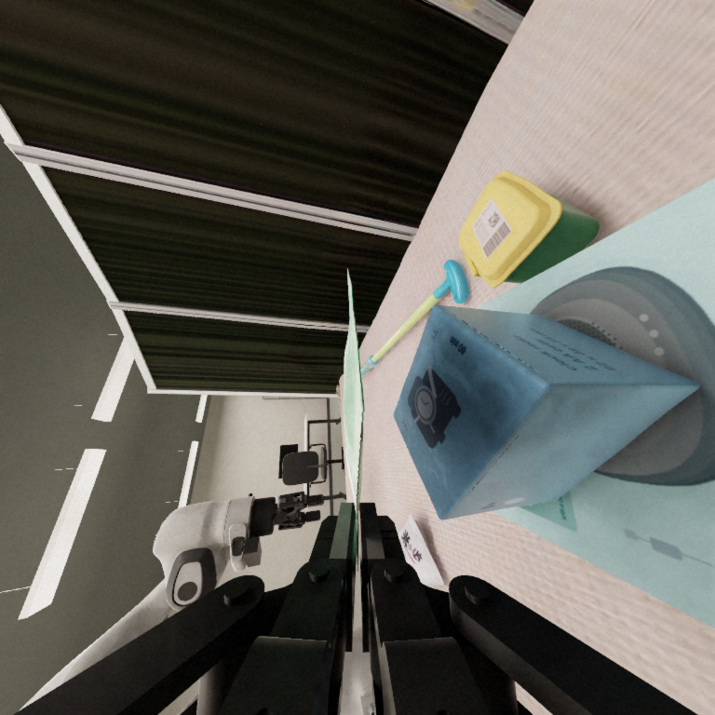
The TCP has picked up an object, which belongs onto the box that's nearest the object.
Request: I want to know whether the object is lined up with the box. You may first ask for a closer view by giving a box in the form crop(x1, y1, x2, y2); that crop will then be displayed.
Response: crop(310, 210, 710, 610)
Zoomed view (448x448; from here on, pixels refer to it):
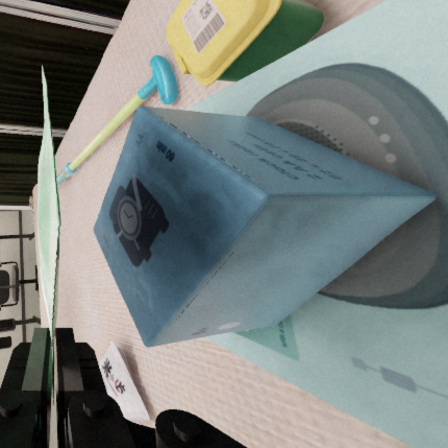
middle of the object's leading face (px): (55, 223)
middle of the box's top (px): (140, 221)
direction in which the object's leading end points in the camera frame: [1.00, -0.02, 0.04]
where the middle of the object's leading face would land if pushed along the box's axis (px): (138, 220)
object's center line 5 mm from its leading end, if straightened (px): (43, 223)
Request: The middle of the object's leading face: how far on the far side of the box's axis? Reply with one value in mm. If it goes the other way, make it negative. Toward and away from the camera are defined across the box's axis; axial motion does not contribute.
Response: +0.9
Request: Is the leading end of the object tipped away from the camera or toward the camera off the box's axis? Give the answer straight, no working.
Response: toward
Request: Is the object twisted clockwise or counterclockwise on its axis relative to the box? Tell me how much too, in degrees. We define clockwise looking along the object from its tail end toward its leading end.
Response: clockwise, 1°
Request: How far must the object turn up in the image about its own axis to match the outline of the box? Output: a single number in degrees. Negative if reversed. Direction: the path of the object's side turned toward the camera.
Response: +1
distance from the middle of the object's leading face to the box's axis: 1.0 mm
